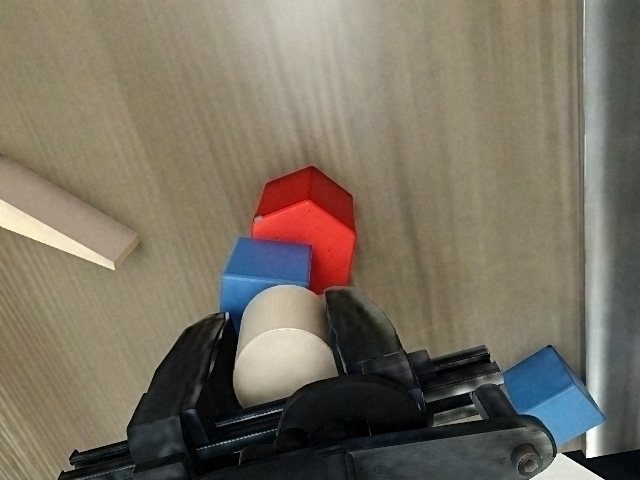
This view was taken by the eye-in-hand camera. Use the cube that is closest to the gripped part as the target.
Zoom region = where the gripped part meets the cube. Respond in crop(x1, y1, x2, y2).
crop(160, 160, 430, 430)
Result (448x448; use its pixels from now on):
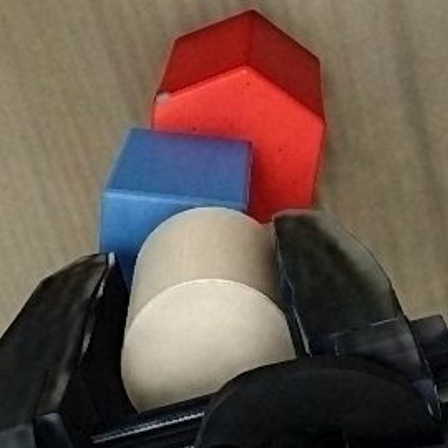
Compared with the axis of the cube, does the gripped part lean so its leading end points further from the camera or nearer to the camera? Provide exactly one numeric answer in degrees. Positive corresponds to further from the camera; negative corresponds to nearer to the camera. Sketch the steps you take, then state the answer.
If it were straight, the gripped part would be seen about 36° from end-on
It's seen about 28° from end-on
Its tail end leans 36 - 28 = 8° nearer to the camera, so its leading end points further from the camera
Answer: 8
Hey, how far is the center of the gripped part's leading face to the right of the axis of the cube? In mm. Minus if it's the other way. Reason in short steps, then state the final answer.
Leading end at (208,277), cube at (168,264)
Gap along the axis ≈ 3.3 mm
Pushed straight on, it lands at (210,267)
Its miss has a component of 42.2 px to the right
Scale that way ≈ 5.08 px/mm
Offset = 42.2 / 5.08 = 8.3 mm
Answer: 8.3
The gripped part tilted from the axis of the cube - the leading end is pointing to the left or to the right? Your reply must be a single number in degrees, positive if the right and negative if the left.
-4
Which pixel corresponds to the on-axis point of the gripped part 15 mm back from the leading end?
(208,318)
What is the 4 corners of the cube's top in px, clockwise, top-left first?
(99,188), (248,206), (230,334), (93,318)
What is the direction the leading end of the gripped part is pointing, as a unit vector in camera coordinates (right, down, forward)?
[-0.06, -0.31, 0.95]
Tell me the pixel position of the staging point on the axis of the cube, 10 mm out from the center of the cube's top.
(160,295)
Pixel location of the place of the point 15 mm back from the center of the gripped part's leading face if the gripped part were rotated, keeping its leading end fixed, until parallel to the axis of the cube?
(201,327)
